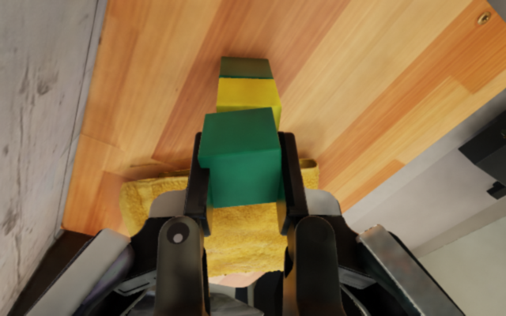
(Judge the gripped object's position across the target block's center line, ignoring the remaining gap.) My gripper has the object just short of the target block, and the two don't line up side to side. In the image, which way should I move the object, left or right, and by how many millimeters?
Right, 3 mm

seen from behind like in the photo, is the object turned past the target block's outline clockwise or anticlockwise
anticlockwise

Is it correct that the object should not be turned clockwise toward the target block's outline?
No

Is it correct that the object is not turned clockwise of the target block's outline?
Yes

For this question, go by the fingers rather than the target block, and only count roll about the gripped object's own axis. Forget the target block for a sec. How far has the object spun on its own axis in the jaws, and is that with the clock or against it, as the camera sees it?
8 degrees against the clock

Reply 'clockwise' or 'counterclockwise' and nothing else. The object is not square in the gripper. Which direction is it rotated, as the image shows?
counterclockwise
